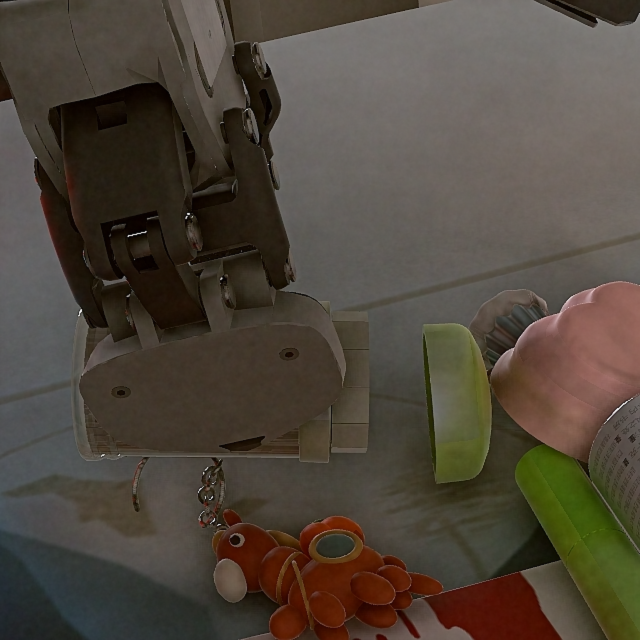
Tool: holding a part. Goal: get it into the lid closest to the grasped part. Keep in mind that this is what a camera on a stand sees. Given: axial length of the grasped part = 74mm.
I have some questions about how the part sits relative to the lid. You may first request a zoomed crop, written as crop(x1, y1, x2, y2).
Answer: crop(220, 150, 550, 480)
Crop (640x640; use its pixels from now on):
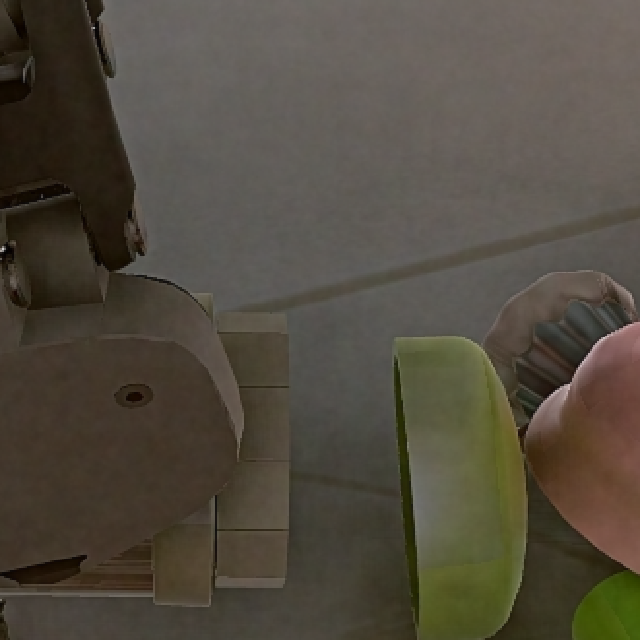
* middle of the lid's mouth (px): (406,492)
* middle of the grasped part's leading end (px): (284,450)
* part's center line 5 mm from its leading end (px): (247,450)
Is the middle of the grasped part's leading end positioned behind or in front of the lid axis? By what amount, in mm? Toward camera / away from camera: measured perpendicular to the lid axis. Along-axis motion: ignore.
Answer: Can't tell exactly from this view: somewhere between 32 mm in front and 3 mm in front. I'd look again from closer, or from another side.
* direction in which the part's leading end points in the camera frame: [1.00, 0.01, 0.00]
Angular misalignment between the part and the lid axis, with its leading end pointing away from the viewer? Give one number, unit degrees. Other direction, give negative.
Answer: 3
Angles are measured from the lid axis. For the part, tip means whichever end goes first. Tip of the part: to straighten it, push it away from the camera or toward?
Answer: Toward
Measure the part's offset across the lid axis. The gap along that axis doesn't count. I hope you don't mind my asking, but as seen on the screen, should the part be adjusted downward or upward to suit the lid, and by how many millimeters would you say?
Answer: Downward, 7 mm
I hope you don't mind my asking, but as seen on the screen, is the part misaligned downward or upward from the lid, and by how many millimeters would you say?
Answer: Upward, 7 mm
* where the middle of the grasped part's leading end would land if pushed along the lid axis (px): (404,440)
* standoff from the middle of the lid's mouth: 16 mm
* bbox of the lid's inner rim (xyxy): [394, 356, 419, 630]
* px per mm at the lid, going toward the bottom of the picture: 7.2
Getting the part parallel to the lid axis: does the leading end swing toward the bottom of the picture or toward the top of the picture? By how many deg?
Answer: up, 5°
